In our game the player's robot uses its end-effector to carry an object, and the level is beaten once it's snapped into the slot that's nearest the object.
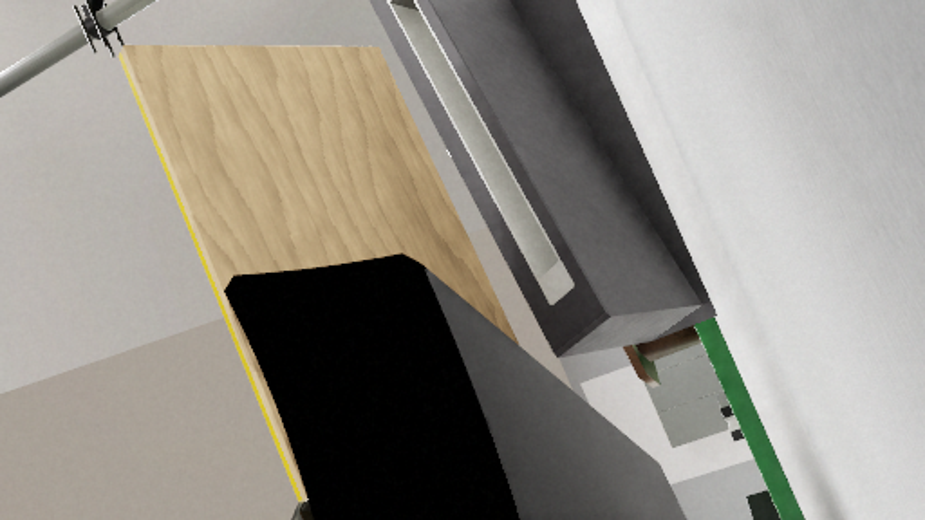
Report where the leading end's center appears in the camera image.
(451, 210)

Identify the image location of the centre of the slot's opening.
(464, 117)

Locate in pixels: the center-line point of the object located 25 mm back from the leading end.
(346, 233)

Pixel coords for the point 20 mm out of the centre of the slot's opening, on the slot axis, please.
(385, 105)

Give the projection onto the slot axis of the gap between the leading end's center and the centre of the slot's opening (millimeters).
8.5 mm

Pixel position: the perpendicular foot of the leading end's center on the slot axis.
(433, 112)

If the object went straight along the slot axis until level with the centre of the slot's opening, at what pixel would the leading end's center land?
(482, 211)

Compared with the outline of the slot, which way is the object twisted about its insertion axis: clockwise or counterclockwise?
It's twisted clockwise.

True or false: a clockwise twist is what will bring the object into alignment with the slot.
False

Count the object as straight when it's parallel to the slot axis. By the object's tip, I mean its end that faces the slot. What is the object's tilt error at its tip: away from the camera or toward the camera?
The tip is off by 4° away from the camera.

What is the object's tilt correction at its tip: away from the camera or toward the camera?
The tip needs 4° toward the camera.

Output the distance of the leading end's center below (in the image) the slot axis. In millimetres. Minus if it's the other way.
+18.4

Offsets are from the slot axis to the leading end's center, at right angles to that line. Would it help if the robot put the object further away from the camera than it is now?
Yes

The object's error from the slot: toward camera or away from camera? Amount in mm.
Toward camera, 7.6 mm.
